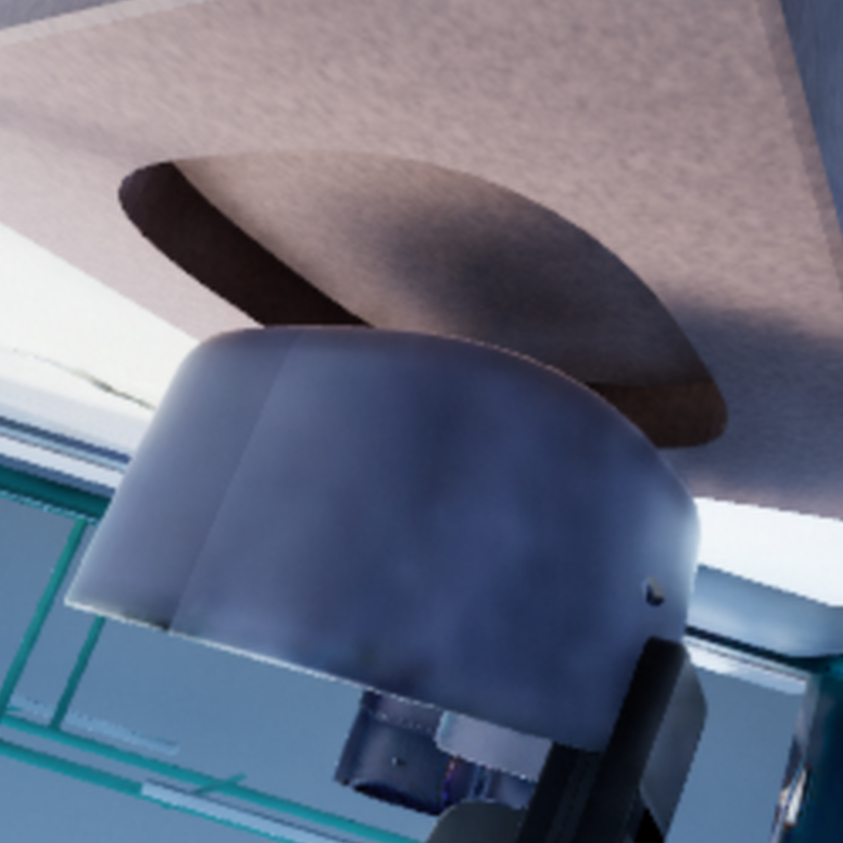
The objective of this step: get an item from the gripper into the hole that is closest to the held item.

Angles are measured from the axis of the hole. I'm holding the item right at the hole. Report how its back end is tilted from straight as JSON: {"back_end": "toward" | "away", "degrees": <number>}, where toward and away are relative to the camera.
{"back_end": "toward", "degrees": 4}
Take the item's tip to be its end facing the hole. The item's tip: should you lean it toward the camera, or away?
toward
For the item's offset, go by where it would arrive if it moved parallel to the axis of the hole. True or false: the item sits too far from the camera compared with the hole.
True
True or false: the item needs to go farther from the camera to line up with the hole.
False
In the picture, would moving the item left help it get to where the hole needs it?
Yes
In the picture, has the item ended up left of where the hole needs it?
No
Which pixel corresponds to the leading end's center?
(463, 435)
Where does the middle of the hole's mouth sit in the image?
(441, 335)
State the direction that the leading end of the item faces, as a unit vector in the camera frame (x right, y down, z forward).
[0.26, -0.92, 0.30]
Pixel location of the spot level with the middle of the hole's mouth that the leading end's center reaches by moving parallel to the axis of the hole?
(483, 377)
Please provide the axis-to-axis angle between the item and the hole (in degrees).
4°
